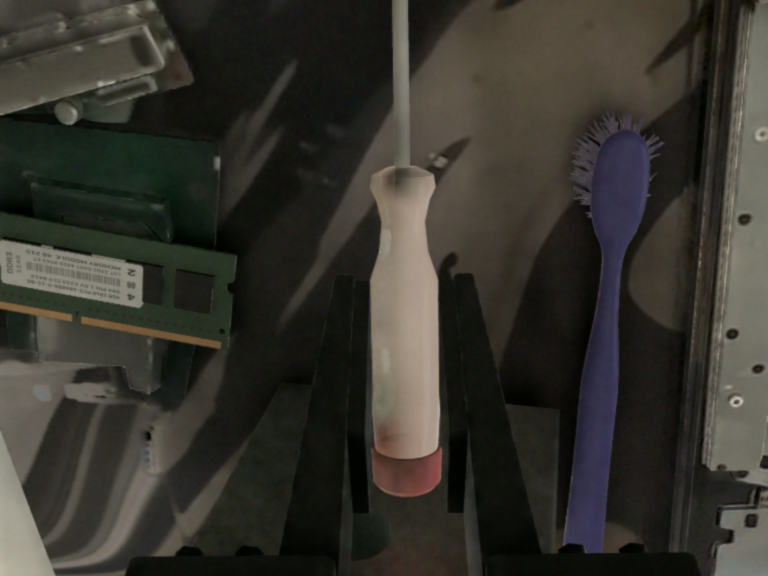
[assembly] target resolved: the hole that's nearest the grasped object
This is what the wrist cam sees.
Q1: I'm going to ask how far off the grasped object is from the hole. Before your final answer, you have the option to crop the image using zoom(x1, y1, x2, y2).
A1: zoom(170, 136, 610, 576)
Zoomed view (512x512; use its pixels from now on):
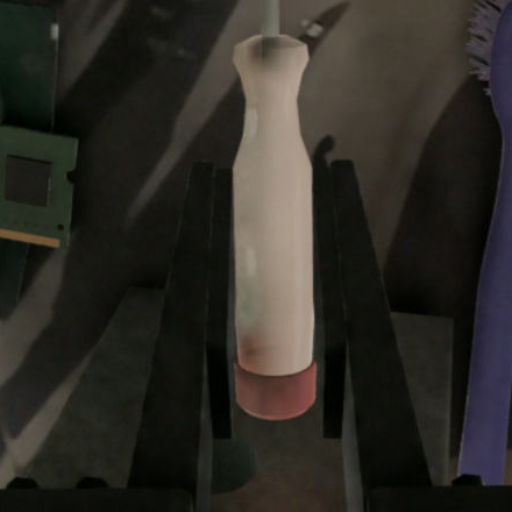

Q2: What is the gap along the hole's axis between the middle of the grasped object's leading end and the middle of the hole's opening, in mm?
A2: 17.3 mm

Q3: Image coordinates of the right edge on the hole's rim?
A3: (259, 459)

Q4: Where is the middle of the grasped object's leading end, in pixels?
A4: (275, 404)

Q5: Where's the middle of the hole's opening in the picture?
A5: (215, 461)

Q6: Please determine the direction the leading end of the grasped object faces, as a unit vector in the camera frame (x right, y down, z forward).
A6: [0.02, 0.97, 0.23]

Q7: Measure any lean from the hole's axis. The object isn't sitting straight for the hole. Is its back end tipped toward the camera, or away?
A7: Away

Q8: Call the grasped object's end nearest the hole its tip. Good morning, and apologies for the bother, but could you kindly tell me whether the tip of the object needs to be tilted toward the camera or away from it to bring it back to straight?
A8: Away

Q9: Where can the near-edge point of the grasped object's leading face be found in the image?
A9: (277, 423)

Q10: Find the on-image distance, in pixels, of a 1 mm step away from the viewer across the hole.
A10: 3.7

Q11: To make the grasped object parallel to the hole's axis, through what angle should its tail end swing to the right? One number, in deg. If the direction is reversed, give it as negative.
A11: -0.9

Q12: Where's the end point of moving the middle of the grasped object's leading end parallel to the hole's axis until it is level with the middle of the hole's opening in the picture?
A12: (277, 472)

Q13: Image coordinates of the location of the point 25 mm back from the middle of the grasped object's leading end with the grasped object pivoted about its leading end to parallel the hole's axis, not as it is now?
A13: (273, 294)

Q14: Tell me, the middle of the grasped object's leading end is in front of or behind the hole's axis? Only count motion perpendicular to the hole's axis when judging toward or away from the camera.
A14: In front

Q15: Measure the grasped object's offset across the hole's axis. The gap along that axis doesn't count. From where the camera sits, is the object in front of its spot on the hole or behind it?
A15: in front
